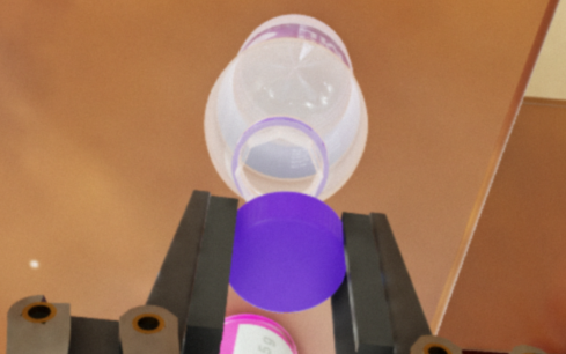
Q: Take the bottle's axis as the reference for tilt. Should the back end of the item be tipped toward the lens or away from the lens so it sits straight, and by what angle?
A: Toward the lens, 15°

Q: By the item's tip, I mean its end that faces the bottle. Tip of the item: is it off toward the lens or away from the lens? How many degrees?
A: Toward the lens, 15°

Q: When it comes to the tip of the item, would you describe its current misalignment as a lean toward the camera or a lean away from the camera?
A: Toward

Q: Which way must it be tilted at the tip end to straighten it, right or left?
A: right

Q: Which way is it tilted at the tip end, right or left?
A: left

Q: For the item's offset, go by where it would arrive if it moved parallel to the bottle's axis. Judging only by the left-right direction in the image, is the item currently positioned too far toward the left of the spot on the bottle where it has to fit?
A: No

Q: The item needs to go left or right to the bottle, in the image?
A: Left

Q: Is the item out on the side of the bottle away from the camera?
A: Yes

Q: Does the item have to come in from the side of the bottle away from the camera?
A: Yes
